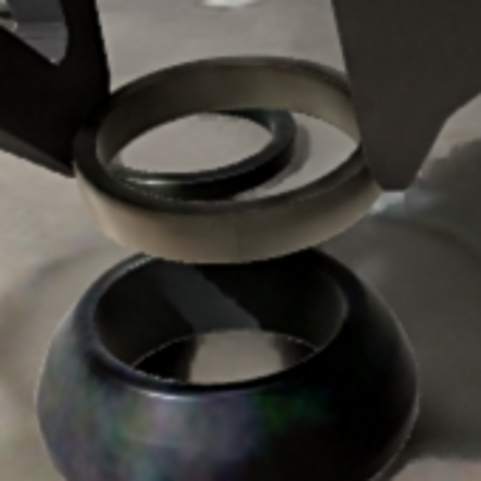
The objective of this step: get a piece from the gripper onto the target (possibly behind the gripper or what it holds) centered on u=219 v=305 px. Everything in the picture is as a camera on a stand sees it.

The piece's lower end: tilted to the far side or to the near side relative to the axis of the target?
Far side
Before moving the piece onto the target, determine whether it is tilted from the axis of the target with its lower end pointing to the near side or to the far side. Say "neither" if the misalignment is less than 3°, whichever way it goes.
Far side
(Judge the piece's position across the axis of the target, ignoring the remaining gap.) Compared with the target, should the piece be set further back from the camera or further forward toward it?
Further forward
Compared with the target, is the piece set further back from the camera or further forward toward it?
Further back
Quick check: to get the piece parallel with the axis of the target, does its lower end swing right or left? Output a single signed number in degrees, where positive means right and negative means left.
-1
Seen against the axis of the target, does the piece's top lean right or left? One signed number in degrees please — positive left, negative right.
1
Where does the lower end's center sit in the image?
[233, 174]
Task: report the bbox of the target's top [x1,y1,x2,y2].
[68, 227, 372, 398]
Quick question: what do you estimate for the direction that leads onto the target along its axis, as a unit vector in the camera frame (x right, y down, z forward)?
[0.06, 0.77, 0.63]
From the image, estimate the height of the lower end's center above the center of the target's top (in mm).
15.5
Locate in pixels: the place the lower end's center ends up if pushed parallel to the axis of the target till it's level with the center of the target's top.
[243, 289]
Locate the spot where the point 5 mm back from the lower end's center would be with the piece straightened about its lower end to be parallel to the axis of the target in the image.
[230, 133]
